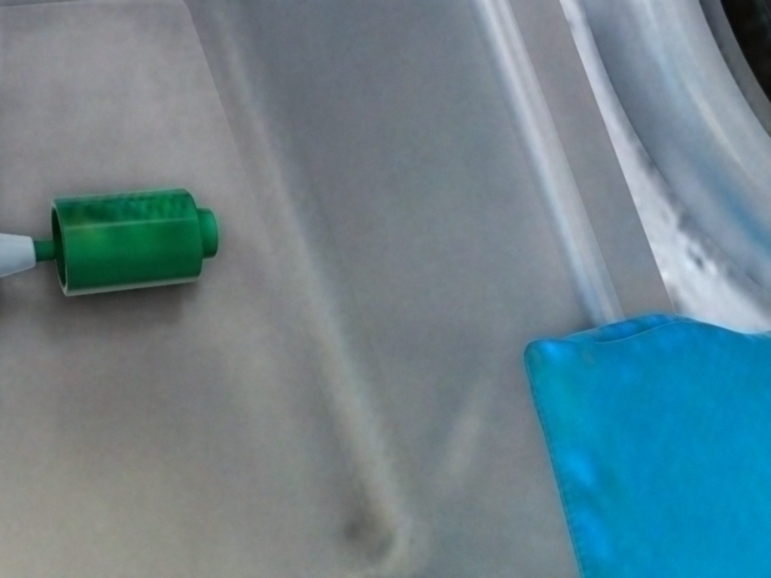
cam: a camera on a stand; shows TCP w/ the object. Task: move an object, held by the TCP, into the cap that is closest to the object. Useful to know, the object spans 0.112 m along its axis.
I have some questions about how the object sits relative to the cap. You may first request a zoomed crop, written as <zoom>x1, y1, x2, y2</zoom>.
<zoom>0, 170, 170, 340</zoom>
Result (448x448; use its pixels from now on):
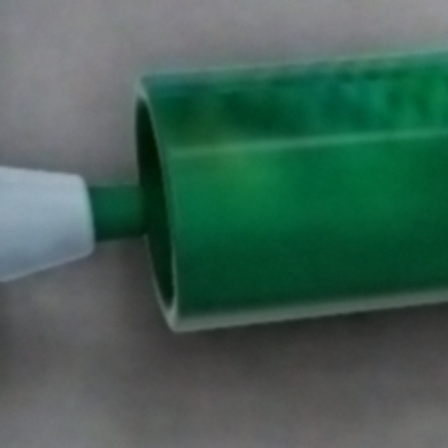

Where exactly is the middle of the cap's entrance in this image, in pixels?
(153, 204)

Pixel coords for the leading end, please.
(147, 209)

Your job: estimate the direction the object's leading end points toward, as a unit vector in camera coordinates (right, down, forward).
[0.87, -0.13, 0.48]

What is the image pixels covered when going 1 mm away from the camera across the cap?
1.7

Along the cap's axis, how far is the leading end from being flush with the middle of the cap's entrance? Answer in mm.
0.7 mm

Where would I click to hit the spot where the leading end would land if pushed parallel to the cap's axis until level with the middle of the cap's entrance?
(158, 208)

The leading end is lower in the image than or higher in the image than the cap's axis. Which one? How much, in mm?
lower, 0.3 mm

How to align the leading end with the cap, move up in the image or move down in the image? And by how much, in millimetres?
up, 0.3 mm

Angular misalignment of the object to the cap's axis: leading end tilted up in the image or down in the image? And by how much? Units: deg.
0 degrees
